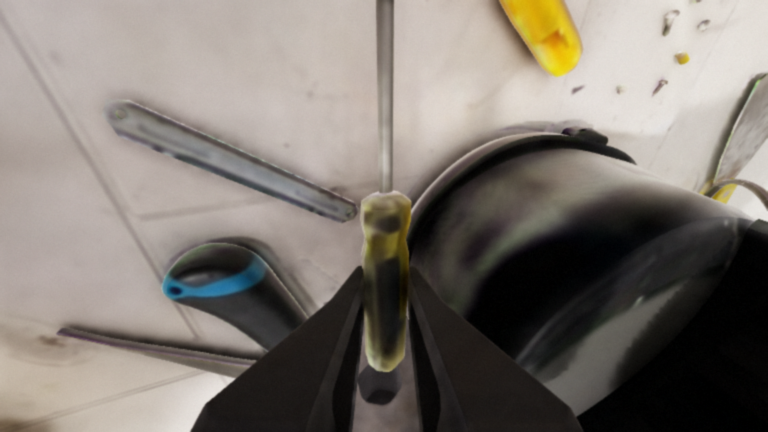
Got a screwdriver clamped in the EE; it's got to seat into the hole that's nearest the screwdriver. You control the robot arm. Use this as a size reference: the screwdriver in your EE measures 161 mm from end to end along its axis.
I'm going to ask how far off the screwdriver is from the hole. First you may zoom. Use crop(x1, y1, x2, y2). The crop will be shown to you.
crop(260, 202, 490, 432)
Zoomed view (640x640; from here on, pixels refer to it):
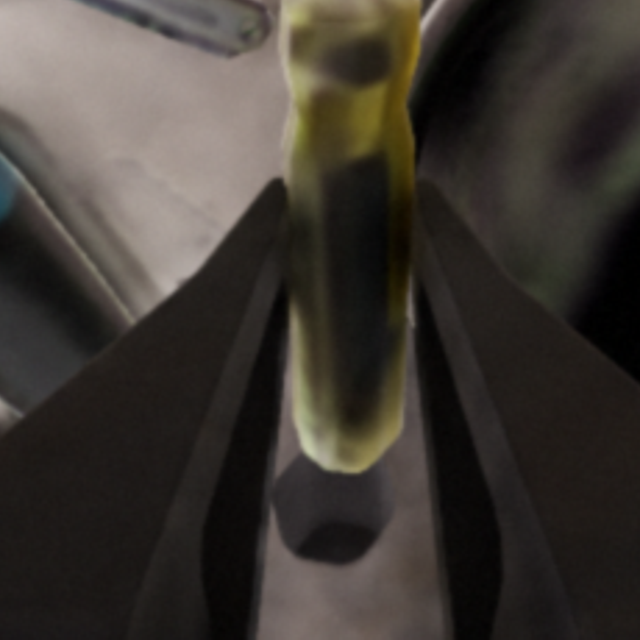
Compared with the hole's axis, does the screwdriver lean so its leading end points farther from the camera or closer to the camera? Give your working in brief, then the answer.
If it were straight, the screwdriver would be seen about 30° from end-on
It's seen about 38° from end-on
Its back end leans 38 - 30 = 8° farther from the camera, so its leading end points closer to the camera
So: Closer
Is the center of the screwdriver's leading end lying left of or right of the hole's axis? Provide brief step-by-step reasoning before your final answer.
Leading end at x=348, y=442, hole at x=334, y=496
Gap along the axis ≈ 13.0 mm
Pushed straight in, it lands at x=349, y=481
Its miss has a component of 15.8 px right
Scale that way ≈ 5.23 px/mm
Offset = 15.8 / 5.23 = 3.0 mm
So: Right
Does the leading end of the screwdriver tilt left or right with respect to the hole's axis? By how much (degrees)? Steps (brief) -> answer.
Leading end at x=348, y=442
50 mm back along its center line: x=347, y=217
If it were straight, that would be at x=342, y=248
The difference has a component of 6.8 px right
At about 6.53 px/mm, that's 6.8 / 6.53 = 1.0 mm
Its back end leans asin(1.0 / 50) = 1° that way, so its leading end points left
So: Left, 1 deg
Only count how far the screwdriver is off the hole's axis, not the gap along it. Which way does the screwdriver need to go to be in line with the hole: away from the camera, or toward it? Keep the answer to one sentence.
It needs to go toward the camera.
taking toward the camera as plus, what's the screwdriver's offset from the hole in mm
-2.5 mm
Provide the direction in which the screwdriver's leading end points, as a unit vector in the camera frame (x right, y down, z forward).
[0.00, 0.92, 0.38]
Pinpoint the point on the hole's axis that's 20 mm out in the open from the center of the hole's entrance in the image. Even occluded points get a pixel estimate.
x=331, y=434
